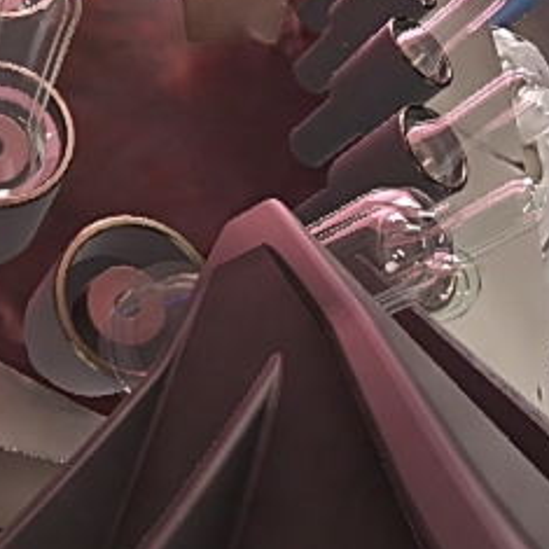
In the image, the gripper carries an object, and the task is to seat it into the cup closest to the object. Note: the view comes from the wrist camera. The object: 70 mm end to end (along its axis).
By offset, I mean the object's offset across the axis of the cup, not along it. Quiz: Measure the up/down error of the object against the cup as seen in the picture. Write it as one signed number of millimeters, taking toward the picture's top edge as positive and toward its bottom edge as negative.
-12 mm
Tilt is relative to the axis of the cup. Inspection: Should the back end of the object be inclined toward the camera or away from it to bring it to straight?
The back end should be inclined 9° toward the camera.
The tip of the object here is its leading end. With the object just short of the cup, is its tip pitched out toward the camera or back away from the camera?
Out toward the camera
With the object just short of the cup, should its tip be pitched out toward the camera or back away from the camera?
Back away from the camera
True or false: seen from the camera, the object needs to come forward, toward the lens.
False
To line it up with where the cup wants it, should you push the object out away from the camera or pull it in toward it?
Push out
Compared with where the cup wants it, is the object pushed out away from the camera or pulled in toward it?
Pulled in
